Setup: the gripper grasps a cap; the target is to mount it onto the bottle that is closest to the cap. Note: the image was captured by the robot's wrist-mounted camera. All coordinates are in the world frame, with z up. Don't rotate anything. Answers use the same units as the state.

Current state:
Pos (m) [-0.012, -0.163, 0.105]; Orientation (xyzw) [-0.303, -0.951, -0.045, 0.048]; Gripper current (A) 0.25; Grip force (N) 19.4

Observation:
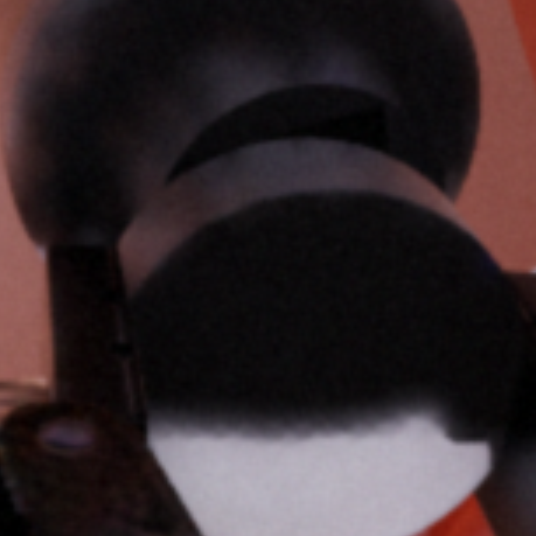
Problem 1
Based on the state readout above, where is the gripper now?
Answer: [-0.012, -0.163, 0.105]
